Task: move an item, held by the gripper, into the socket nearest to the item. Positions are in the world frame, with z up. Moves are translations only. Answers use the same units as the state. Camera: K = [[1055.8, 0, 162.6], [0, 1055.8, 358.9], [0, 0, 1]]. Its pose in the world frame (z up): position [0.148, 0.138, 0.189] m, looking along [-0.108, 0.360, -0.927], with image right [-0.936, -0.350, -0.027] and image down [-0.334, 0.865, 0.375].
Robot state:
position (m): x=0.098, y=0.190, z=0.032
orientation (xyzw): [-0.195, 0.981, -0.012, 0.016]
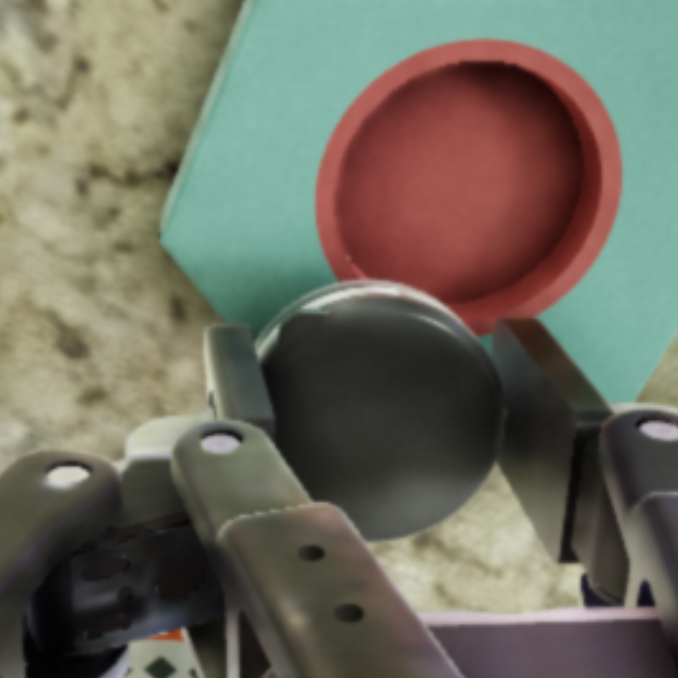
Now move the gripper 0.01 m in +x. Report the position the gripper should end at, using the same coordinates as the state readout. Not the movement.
x=0.108, y=0.190, z=0.032
